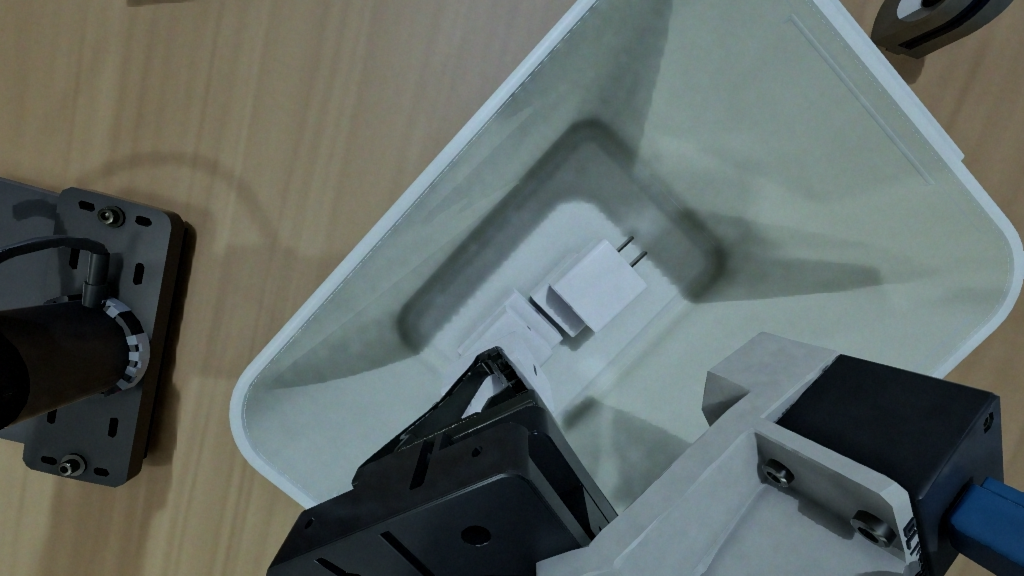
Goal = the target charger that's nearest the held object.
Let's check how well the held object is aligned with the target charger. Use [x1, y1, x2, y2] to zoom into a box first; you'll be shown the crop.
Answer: [410, 260, 600, 450]
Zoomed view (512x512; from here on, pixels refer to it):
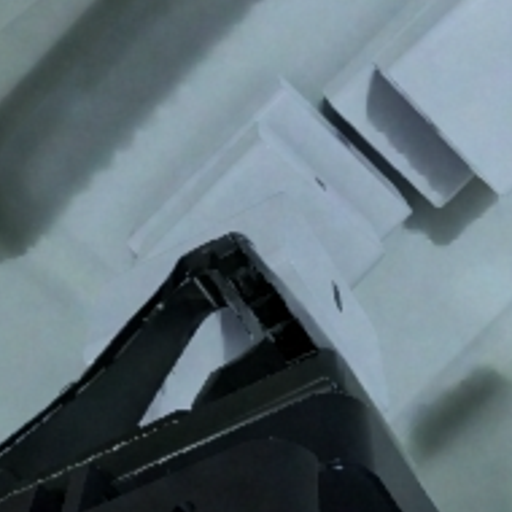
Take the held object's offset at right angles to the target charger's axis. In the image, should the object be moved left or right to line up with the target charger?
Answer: Right
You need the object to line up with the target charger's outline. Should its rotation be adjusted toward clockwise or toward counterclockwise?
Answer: It should be adjusted toward counterclockwise.
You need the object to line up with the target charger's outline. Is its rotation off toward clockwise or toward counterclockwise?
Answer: It's off toward clockwise.
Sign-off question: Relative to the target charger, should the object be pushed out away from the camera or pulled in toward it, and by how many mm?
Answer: In toward the camera, 1.4 mm
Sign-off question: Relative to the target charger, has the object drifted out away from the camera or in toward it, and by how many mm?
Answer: Out away from the camera, 1.4 mm
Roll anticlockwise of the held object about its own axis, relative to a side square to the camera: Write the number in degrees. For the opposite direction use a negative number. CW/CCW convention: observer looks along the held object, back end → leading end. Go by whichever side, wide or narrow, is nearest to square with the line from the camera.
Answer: 32
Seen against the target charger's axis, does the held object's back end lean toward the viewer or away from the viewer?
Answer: Away
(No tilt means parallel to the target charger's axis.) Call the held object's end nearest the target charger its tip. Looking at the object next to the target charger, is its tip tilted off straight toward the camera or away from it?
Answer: Its tip is tilted off toward the camera.
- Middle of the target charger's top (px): (259,265)
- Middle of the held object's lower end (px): (241,304)
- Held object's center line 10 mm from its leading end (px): (240,334)
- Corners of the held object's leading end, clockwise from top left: (102,280), (285,186), (376,328), (200,412)
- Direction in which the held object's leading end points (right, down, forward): [-0.02, -0.35, 0.94]
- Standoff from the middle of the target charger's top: 19.9 mm
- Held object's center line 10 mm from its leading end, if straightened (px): (241,323)
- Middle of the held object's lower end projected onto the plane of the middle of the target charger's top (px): (240,272)
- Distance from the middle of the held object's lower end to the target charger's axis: 4.5 mm
